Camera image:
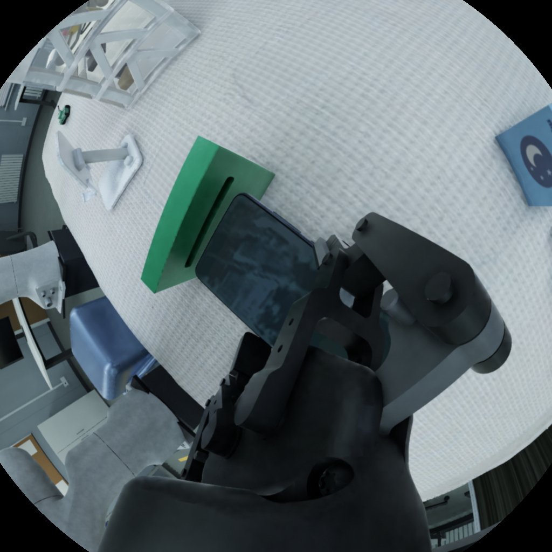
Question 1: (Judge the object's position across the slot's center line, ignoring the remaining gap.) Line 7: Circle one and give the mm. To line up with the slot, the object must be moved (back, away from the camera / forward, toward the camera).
Forward, toward the camera, 6.9 mm
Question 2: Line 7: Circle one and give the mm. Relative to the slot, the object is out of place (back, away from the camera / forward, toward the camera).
Back, away from the camera, 6.9 mm
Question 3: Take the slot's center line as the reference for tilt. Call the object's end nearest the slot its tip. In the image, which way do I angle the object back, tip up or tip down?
Tip down
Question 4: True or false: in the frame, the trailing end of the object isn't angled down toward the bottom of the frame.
False
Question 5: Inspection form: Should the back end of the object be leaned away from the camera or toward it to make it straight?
The back end should be leaned 1.9° away from the camera.
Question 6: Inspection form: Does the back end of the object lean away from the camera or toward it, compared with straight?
The back end leans 1.9° toward the camera.
